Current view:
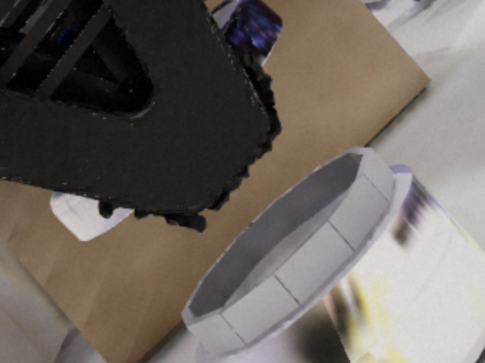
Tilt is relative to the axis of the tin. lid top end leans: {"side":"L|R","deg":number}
{"side":"L","deg":6}
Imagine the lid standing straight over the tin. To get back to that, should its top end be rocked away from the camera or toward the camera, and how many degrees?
Away from the camera, 6 degrees.
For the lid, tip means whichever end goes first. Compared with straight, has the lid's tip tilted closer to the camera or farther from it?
Farther from the camera.
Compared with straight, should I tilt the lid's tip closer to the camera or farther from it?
Closer to the camera.
